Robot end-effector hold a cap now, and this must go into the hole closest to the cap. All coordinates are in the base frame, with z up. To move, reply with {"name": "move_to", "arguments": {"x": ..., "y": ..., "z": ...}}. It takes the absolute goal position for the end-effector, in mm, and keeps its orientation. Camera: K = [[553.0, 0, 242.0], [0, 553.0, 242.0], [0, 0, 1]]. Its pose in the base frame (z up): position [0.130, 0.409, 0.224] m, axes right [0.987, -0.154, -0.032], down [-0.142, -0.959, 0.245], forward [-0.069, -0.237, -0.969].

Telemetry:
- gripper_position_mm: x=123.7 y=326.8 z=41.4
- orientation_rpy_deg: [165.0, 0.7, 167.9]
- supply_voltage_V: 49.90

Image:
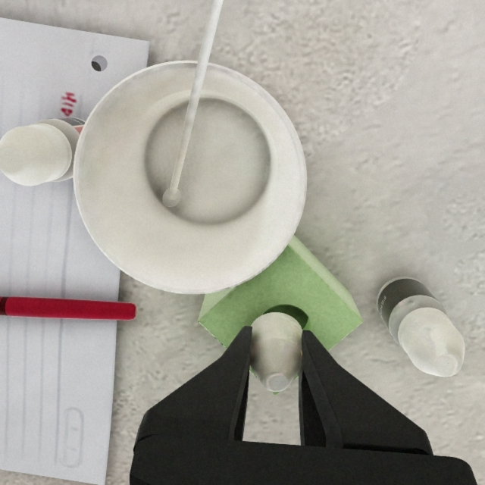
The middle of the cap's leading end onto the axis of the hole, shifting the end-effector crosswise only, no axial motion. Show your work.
Now at x=123.7 y=326.8 z=41.4
Move by x=3.3 y=-0.7 z=0.0
x: 123.7 + 3.3 = 127.0
y: 326.8 - 0.7 = 326.1
z: 41.4 + 0.0 = 41.4
Final answer: {"name": "move_to", "arguments": {"x": 127.0, "y": 326.1, "z": 41.4}}
